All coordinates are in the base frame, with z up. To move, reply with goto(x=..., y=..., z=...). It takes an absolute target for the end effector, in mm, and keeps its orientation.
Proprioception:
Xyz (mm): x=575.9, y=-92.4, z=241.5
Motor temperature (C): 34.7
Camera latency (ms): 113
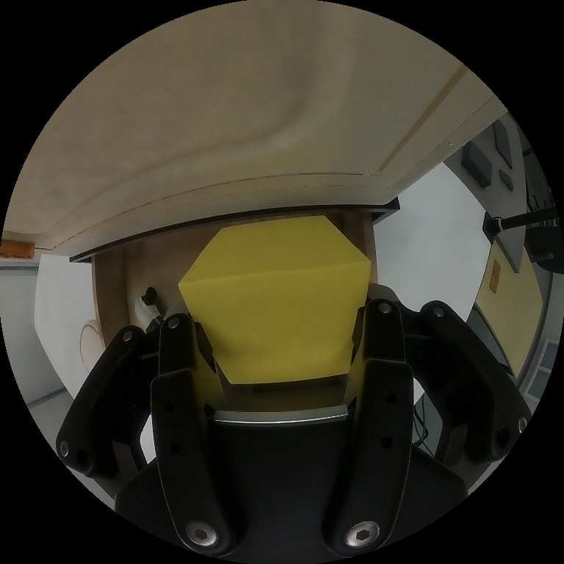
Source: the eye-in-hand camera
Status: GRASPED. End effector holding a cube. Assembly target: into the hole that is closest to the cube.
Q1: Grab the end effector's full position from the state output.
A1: x=575.9, y=-92.4, z=241.5
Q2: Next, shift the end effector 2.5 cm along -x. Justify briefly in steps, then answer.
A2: Now at x=575.9, y=-92.4, z=241.5
Move by x=-25.0, y=0.0, z=0.0
x: 575.9 - 25.0 = 550.9
y: -92.4 + 0.0 = -92.4
z: 241.5 + 0.0 = 241.5
Final answer: goto(x=550.9, y=-92.4, z=241.5)
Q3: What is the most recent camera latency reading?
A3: 113 ms
